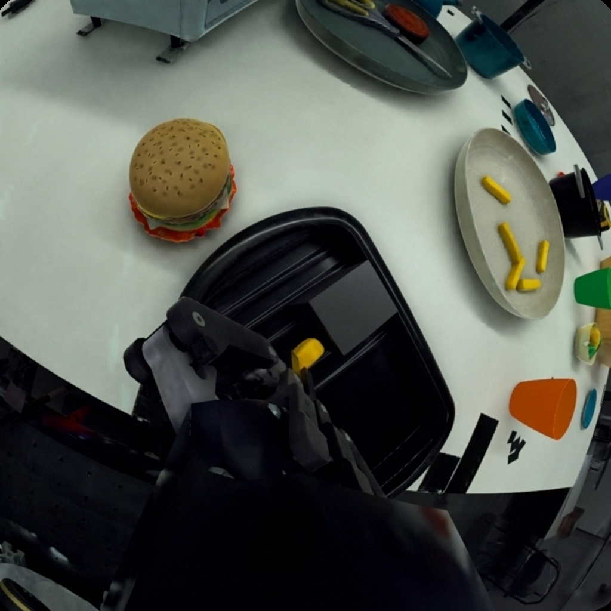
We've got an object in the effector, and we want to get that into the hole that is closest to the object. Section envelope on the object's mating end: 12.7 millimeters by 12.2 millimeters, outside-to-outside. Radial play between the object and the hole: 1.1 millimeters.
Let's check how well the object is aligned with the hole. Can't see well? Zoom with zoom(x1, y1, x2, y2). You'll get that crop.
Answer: zoom(260, 310, 360, 410)
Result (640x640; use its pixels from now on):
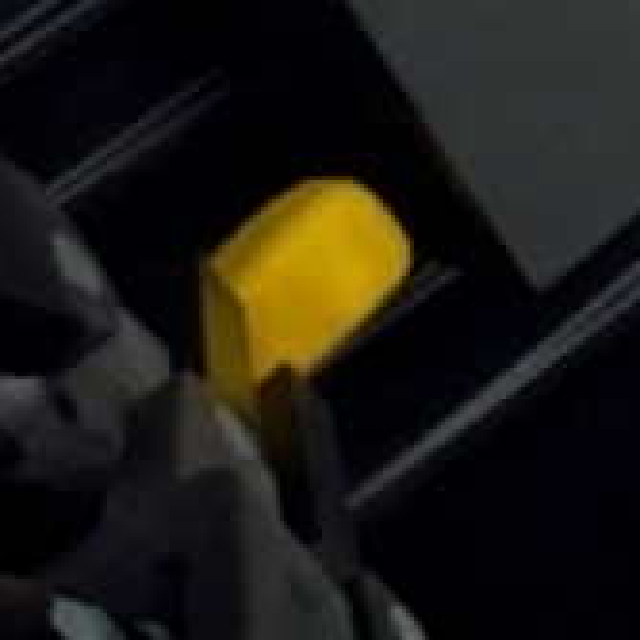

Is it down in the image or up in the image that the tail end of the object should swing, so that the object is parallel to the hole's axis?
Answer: Up
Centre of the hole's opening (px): (420, 177)
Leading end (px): (375, 209)
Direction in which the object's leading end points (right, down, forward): [0.72, -0.63, 0.30]
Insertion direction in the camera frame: [0.79, -0.56, 0.27]
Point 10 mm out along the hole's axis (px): (340, 238)
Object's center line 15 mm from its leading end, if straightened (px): (252, 301)
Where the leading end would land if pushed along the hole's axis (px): (419, 176)
